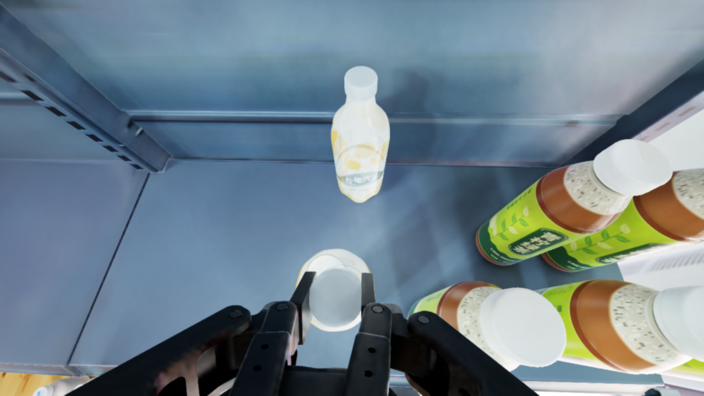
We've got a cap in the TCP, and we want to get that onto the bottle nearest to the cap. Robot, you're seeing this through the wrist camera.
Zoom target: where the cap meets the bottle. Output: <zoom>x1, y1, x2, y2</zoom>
<zoom>250, 210, 410, 370</zoom>
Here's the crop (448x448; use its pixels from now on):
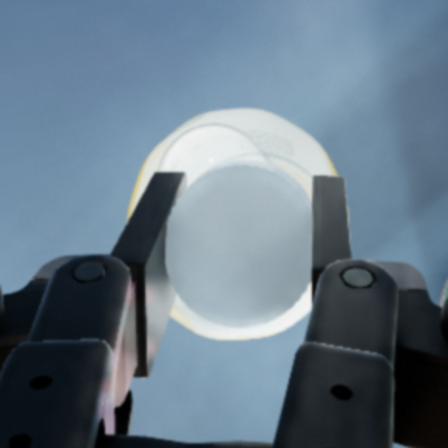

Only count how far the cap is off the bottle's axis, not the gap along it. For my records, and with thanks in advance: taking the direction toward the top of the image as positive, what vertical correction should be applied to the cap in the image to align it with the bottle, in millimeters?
+12.3 mm

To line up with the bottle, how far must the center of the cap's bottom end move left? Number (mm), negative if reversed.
8.5

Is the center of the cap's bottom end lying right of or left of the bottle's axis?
Right

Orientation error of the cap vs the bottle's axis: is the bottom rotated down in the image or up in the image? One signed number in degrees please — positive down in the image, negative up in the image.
-13

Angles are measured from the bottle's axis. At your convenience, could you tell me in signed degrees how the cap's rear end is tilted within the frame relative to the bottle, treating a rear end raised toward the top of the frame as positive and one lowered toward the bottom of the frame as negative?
-13°

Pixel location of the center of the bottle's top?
[211, 178]

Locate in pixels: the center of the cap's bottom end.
[246, 234]

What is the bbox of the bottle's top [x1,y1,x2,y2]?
[155, 122, 267, 236]

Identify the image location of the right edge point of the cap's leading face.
[319, 234]

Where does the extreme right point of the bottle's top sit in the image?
[267, 177]

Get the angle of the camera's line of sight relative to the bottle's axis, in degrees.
11 deg

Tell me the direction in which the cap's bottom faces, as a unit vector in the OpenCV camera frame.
[0.02, 0.21, 0.98]

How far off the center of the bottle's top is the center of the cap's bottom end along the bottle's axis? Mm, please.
Unclear when looking along the axis: probably 0 to 17 mm. A look from the side would help.
